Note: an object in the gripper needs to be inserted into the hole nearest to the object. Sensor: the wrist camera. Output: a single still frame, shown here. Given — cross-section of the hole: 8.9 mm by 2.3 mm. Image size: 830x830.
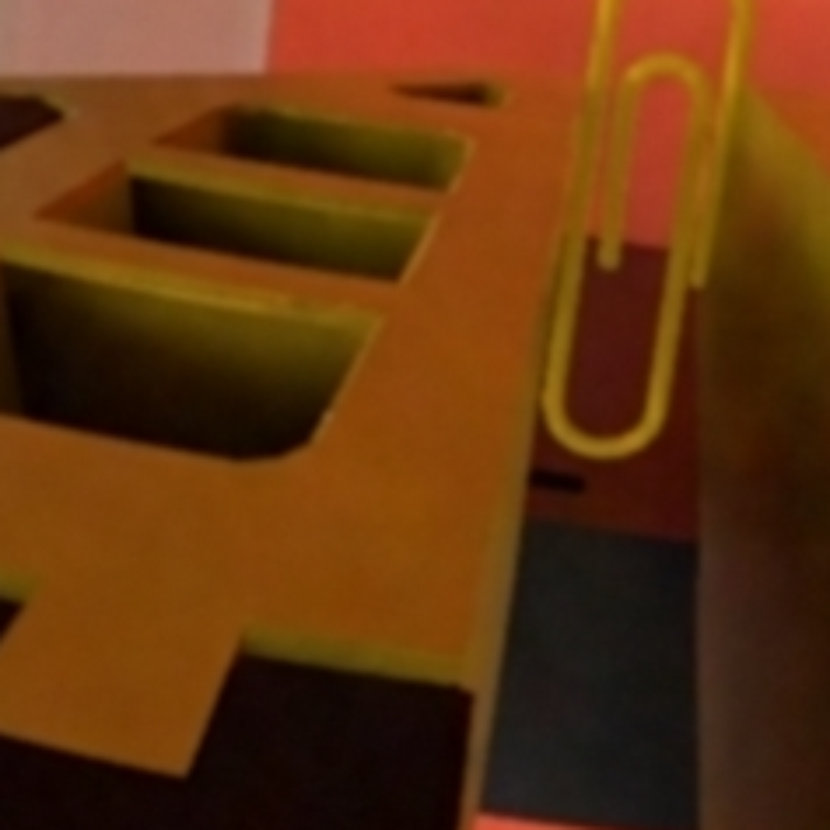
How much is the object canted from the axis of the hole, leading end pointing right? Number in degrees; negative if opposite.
1
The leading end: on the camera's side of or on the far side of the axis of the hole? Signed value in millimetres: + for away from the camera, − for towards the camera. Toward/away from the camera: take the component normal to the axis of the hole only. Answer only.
-0.2
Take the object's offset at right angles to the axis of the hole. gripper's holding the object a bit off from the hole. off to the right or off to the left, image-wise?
to the right
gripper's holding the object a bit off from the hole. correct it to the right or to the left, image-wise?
to the left
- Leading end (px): (597, 455)
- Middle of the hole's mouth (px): (520, 475)
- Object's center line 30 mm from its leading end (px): (660, 15)
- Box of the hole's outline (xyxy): [453, 457, 587, 492]
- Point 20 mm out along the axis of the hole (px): (561, 201)
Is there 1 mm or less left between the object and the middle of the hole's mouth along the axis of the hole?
No
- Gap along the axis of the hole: 2.6 mm
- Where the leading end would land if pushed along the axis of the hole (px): (591, 488)
